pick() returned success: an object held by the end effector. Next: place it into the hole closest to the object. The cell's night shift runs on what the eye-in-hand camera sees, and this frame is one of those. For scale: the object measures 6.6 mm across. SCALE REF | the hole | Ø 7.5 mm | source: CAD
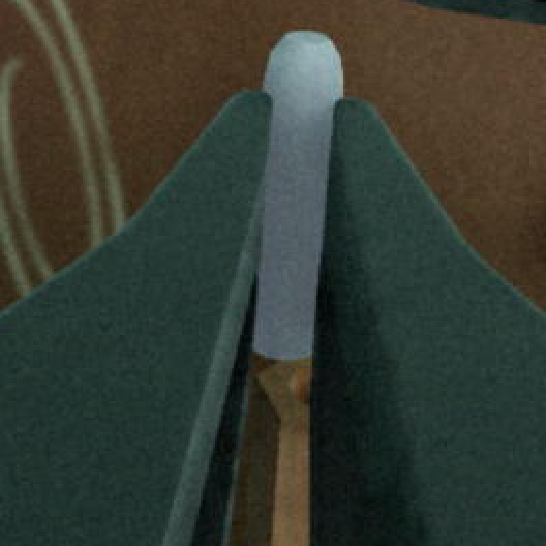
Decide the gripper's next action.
Swing the object's back end 7 deg closer to the camera, pivoting on its leading end. Move the object 4 mm right and 6 mm farther from the camera. Then guide it straight in.
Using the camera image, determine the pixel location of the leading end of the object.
[283, 345]
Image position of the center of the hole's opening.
[330, 386]
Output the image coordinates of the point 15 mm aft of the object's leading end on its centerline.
[296, 184]
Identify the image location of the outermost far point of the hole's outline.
[331, 362]
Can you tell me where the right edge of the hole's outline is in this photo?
[370, 389]
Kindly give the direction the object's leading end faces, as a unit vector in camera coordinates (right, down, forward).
[-0.08, 0.97, 0.24]
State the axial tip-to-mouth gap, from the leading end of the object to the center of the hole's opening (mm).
8
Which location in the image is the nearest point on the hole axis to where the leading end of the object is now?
[336, 310]
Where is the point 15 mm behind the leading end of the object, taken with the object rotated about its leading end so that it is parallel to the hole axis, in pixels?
[295, 193]
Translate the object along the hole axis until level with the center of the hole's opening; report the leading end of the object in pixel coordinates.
[277, 424]
